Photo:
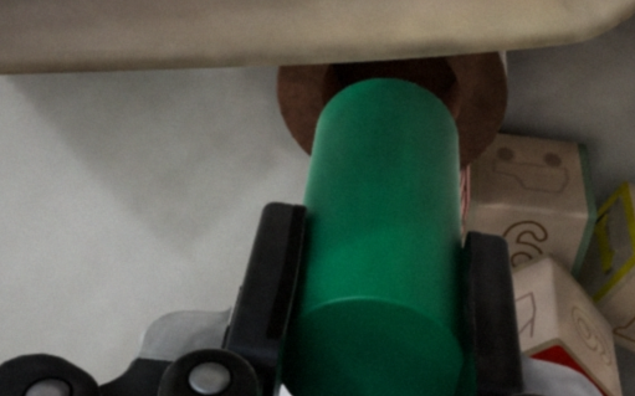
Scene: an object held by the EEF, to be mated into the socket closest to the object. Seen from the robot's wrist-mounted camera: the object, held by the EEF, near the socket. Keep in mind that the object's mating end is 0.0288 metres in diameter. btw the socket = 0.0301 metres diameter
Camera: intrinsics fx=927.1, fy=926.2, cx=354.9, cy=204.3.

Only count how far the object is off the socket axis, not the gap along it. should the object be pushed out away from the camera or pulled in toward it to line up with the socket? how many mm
pushed out away from the camera, 0.8 mm

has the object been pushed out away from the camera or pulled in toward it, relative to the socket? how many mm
pulled in toward the camera, 0.8 mm

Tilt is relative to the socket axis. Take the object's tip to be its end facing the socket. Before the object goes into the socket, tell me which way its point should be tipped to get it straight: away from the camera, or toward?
Toward
